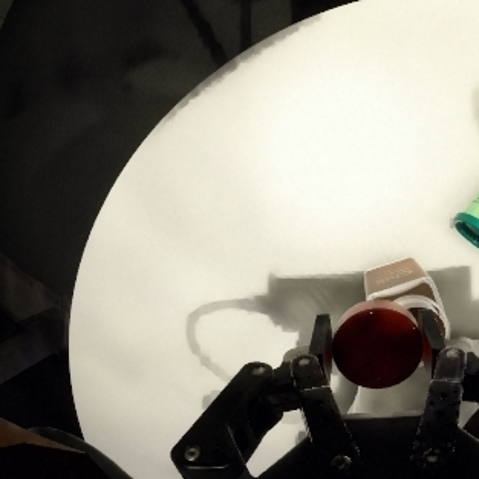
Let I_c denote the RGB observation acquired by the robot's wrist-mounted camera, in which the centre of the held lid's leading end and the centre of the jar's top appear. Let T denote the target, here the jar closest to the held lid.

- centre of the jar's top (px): (415, 336)
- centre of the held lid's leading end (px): (376, 339)
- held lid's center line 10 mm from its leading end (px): (377, 347)
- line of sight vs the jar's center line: 24 deg
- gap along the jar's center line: 0.43 cm
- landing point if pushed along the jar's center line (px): (376, 336)
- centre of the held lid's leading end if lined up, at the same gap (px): (416, 339)
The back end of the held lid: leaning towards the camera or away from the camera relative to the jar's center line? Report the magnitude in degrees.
1 deg away
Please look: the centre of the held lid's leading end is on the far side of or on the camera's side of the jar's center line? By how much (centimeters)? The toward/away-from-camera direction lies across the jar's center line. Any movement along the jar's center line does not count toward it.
0.58 cm to the camera's side
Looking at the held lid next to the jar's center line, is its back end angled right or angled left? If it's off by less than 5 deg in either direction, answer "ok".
ok
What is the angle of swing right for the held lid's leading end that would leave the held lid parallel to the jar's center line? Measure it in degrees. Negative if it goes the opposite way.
-1
